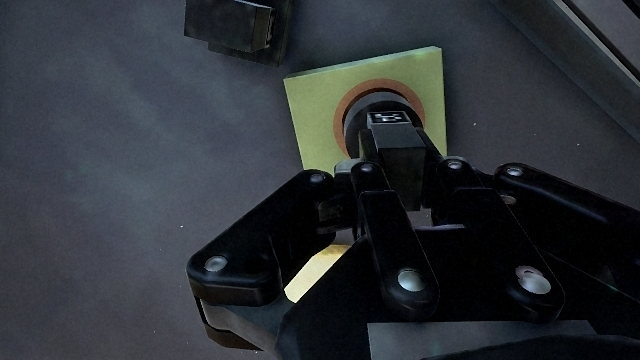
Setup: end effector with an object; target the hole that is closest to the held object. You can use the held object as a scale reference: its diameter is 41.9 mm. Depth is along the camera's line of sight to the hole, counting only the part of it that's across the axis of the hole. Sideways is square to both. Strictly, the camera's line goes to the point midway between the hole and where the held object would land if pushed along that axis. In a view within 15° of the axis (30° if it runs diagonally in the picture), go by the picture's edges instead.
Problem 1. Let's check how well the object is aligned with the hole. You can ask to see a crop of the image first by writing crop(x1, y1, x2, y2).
crop(330, 80, 480, 230)
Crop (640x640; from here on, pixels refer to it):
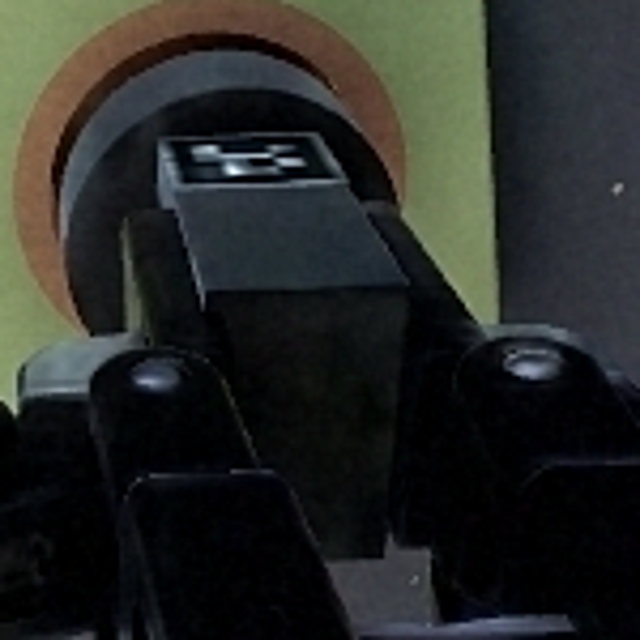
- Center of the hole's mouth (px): [208, 193]
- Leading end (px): [213, 203]
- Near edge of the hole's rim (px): [159, 42]
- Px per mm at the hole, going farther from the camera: 6.9
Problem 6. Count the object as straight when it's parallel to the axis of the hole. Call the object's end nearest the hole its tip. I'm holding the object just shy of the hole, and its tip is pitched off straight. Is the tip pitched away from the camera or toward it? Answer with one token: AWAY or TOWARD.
TOWARD
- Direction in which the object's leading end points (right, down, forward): [0.03, -0.46, 0.89]
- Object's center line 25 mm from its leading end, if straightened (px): [232, 261]
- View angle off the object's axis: 20°
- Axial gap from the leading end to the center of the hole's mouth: 6.4 mm
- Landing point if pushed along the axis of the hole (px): [209, 190]
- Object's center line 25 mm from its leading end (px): [239, 271]
